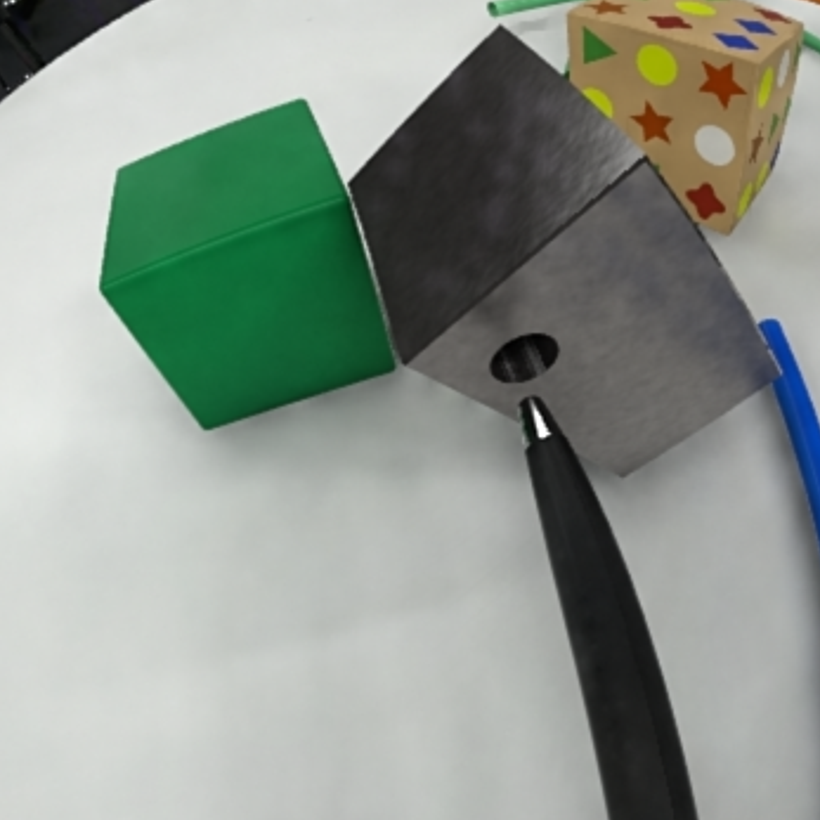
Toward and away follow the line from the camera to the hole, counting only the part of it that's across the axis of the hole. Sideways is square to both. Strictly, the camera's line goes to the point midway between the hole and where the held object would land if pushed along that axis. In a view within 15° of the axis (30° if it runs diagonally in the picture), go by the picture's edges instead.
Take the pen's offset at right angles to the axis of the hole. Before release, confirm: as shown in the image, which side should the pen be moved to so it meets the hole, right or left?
Right
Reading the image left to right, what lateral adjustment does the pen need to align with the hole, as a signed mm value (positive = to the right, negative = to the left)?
+1.7 mm
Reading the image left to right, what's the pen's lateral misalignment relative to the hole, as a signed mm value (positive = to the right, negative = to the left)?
-1.7 mm
